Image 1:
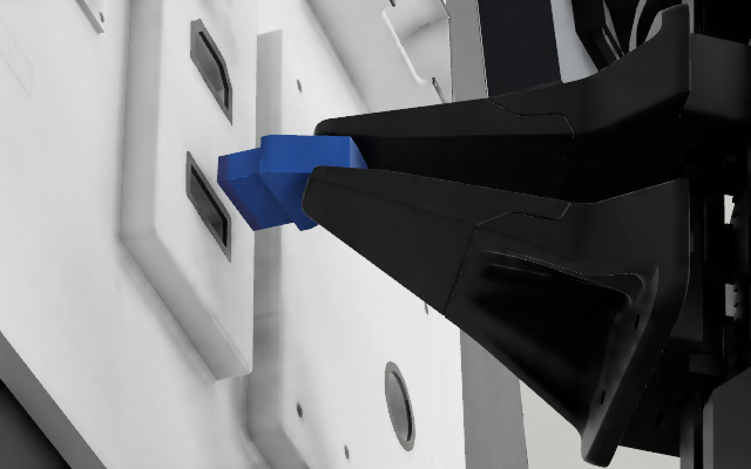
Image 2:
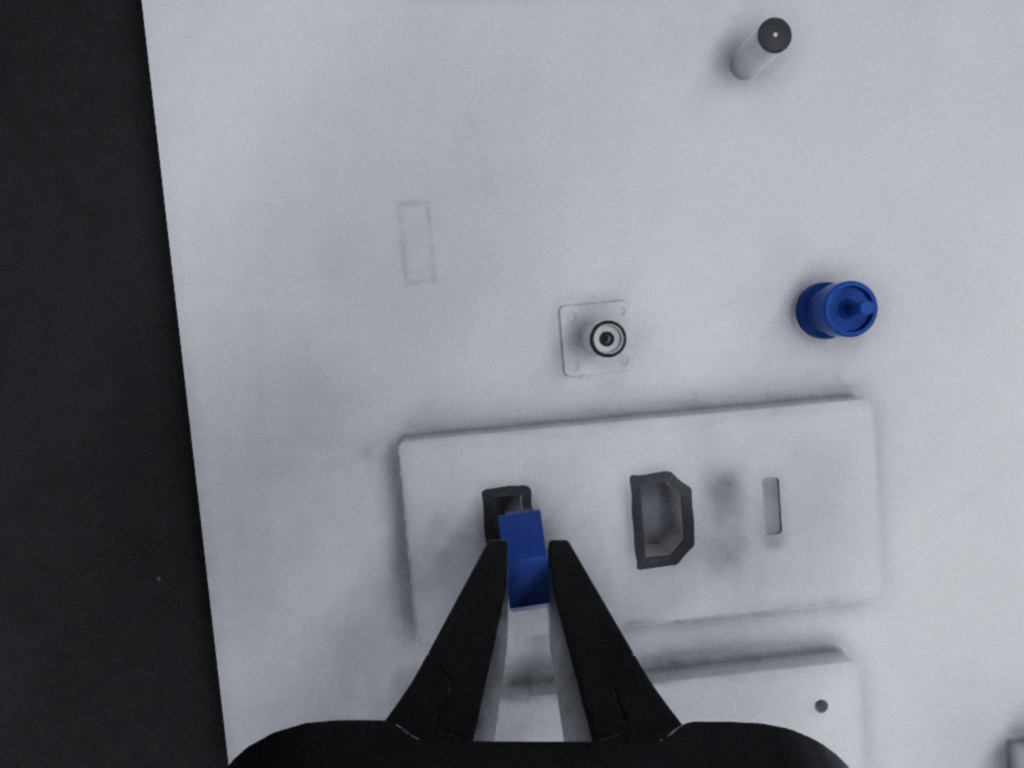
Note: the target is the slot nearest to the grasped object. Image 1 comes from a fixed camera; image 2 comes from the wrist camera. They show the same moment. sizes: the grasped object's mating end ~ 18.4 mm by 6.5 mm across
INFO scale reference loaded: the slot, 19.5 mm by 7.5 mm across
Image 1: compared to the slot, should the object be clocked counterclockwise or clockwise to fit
clockwise

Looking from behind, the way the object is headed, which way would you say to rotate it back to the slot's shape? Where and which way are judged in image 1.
Clockwise.

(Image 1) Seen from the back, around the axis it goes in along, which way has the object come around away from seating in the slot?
Counterclockwise

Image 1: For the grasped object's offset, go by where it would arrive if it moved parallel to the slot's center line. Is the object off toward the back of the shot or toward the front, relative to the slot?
Toward the back

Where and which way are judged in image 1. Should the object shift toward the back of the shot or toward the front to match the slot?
Toward the front

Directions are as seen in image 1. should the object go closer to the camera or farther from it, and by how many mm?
closer to the camera, 3.5 mm

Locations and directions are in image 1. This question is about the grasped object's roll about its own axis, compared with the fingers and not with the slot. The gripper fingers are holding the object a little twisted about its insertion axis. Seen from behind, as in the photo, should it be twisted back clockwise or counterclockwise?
Clockwise

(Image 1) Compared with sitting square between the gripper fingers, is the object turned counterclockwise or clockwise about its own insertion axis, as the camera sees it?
Counterclockwise

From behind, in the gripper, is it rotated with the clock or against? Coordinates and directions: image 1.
against

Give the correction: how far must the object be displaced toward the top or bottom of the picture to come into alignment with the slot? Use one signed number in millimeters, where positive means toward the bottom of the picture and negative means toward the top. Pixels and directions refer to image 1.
+1.1 mm

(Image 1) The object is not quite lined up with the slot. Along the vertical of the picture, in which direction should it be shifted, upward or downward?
Downward

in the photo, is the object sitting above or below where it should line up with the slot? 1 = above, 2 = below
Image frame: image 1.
1

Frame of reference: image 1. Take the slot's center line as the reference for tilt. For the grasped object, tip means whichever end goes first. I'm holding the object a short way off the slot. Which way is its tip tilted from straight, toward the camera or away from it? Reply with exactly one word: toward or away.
away
